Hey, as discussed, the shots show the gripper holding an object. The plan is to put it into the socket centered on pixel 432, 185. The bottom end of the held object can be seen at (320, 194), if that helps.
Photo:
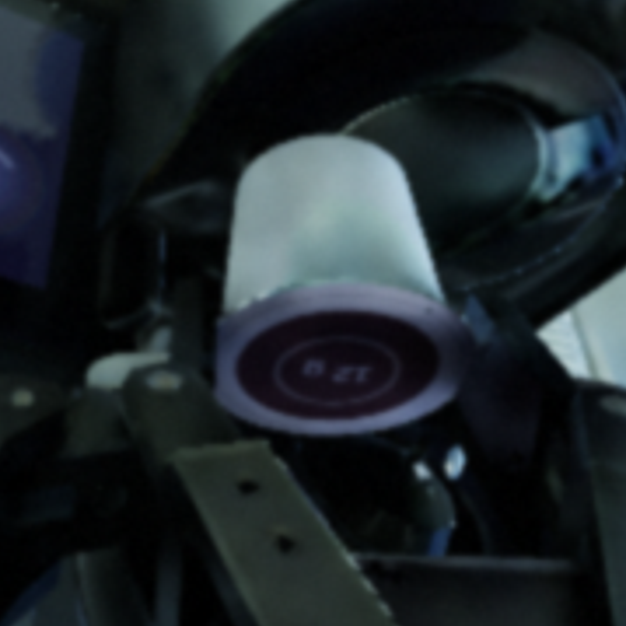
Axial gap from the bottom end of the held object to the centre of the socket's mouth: 4 mm
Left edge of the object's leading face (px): (238, 208)
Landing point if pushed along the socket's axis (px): (318, 180)
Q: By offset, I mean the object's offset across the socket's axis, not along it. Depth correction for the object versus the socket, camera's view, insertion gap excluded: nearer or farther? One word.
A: farther
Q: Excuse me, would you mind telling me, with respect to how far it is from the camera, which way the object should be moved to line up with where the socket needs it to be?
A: Farther from the camera
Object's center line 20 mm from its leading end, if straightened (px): (329, 266)
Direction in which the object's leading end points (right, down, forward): [0.02, -0.72, 0.69]
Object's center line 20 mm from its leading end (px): (327, 266)
